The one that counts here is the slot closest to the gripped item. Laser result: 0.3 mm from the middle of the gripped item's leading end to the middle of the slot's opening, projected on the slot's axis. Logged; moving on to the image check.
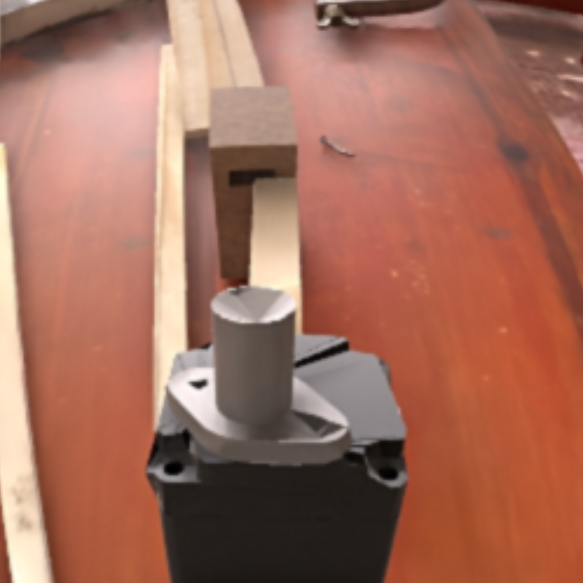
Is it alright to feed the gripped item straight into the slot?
No. Tilt the gripped item's back end 4 degrees to the right, pivoting on its leading end. Roll it 2 degrees clockwise, as seen from its back end. Move the gripped item 8.8 mm to the left and 3.3 mm toward the viewer. Then push it straight in.
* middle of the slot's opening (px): (252, 177)
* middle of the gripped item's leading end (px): (275, 183)
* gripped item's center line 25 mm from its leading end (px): (275, 226)
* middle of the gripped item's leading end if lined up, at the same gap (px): (252, 178)
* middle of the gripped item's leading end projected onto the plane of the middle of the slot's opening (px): (275, 182)
